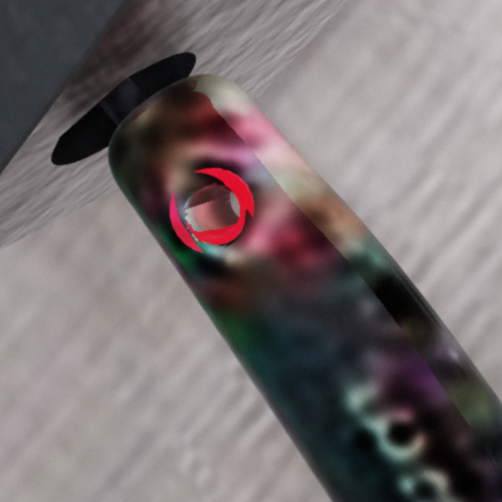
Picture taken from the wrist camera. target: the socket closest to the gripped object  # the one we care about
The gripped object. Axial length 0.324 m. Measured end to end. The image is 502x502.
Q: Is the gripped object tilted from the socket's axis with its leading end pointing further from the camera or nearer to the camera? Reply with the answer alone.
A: Nearer
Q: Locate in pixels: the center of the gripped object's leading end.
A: (150,103)
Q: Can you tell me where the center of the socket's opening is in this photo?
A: (126,109)
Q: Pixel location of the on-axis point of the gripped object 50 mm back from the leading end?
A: (344,335)
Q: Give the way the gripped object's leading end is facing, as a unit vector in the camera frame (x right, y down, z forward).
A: [-0.64, -0.77, 0.02]
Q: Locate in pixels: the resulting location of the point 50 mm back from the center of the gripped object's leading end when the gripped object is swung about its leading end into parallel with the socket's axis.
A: (345,336)
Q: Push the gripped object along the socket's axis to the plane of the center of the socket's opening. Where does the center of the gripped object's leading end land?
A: (143,95)
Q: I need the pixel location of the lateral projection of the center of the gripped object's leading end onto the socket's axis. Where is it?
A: (132,117)
